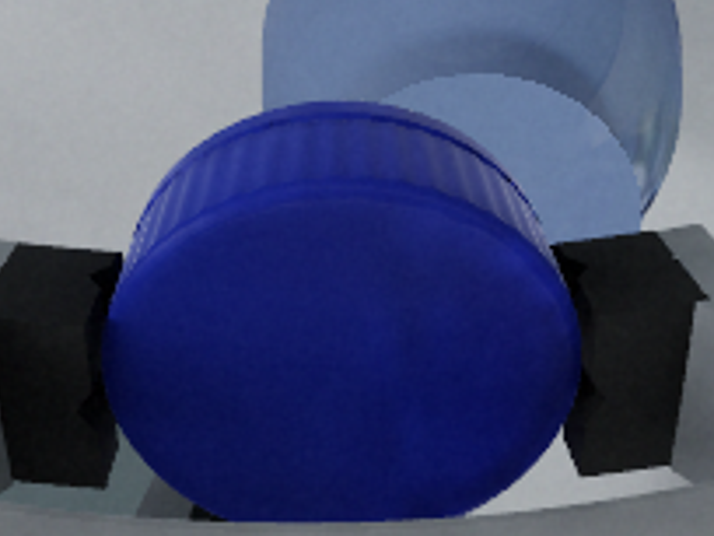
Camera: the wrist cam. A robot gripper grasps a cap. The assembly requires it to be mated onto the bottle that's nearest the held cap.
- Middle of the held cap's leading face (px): (338, 286)
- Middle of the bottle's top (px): (478, 227)
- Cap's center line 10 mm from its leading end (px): (339, 340)
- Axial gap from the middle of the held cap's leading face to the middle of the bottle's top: 9 mm
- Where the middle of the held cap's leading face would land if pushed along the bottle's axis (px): (348, 247)
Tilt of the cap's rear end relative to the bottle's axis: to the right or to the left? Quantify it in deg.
8° right
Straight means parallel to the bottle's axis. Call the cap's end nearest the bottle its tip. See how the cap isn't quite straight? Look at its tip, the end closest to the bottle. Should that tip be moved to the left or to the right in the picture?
Right
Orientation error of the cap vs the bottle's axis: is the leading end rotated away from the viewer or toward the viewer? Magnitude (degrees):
1° toward
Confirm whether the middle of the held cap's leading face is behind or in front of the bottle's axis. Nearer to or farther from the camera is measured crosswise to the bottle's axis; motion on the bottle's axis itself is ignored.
Behind
